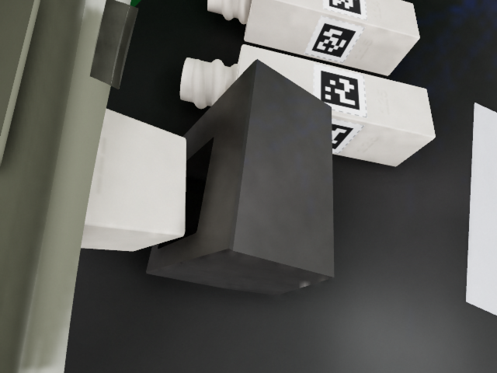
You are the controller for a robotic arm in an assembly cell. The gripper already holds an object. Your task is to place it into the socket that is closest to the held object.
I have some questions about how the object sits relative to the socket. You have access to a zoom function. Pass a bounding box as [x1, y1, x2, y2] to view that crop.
[20, 80, 250, 310]
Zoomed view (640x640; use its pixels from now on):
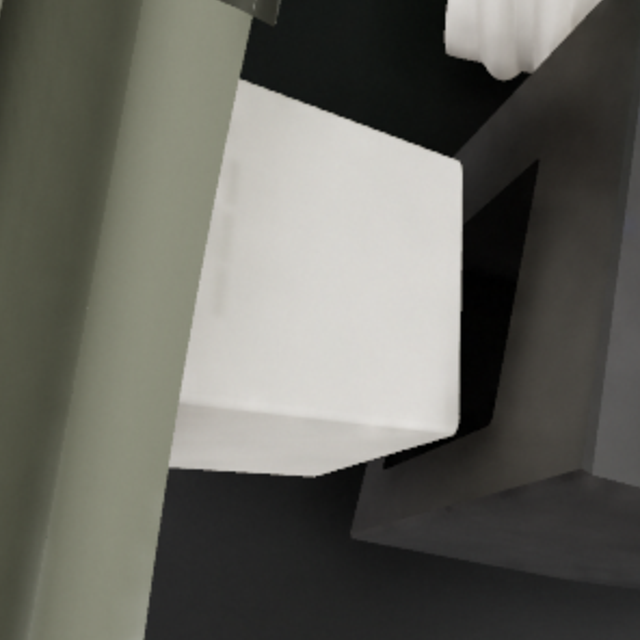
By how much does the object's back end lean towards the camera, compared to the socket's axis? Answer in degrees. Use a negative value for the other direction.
14
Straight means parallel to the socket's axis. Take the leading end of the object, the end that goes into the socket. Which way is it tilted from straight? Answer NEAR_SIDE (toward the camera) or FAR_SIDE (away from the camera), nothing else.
FAR_SIDE
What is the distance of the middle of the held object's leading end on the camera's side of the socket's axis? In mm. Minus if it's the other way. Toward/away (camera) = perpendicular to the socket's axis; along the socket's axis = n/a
0.8
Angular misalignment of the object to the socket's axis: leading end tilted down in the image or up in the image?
Up
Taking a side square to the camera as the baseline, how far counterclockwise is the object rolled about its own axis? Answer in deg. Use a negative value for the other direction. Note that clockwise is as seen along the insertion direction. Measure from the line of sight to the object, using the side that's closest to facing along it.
21
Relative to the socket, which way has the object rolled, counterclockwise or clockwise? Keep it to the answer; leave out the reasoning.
Counterclockwise
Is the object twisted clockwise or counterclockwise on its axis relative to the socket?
Counterclockwise
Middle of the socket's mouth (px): (457, 321)
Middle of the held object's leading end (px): (387, 326)
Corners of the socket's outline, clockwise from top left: (433, 251), (540, 156), (491, 424), (381, 471)
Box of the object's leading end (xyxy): [316, 160, 466, 478]
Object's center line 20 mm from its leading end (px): (214, 291)
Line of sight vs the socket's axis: 72 deg
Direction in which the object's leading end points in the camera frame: [0.70, 0.21, 0.69]
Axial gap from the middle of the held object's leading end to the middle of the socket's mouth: 8.1 mm
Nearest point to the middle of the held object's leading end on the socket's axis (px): (395, 301)
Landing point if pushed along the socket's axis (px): (450, 346)
